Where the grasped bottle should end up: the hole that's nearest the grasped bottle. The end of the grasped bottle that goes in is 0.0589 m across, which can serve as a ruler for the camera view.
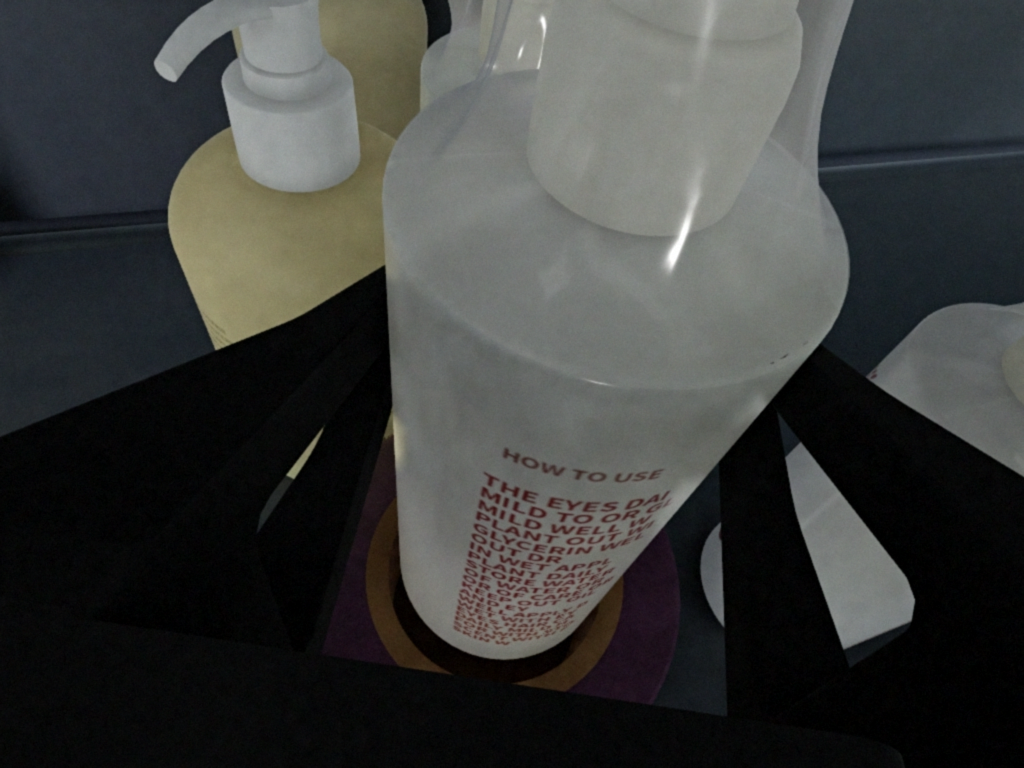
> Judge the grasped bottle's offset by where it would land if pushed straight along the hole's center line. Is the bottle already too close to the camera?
No
